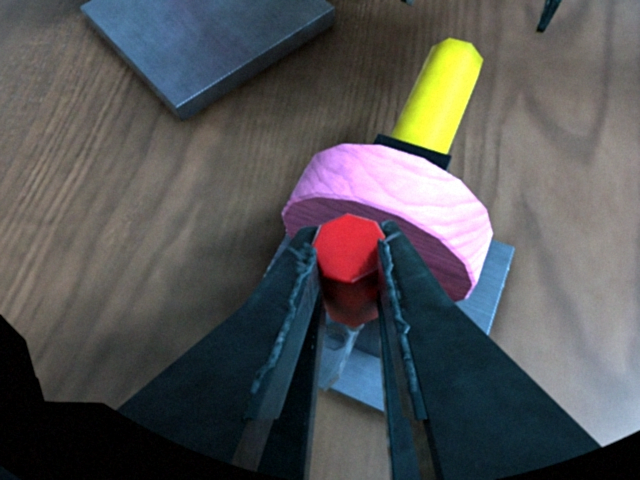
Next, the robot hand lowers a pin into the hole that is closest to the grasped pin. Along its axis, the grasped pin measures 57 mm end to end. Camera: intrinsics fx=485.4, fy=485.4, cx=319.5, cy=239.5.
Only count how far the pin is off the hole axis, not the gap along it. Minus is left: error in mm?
6 mm
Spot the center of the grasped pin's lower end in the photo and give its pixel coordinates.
[354, 328]
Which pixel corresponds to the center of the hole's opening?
[334, 335]
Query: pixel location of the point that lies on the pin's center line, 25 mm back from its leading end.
[352, 300]
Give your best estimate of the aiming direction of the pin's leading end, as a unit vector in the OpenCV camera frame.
[0.08, 0.45, 0.89]
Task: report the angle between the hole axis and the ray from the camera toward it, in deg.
15.8
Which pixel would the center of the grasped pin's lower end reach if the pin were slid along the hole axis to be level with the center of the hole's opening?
[354, 334]
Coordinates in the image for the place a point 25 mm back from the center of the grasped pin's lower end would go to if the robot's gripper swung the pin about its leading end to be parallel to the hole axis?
[354, 300]
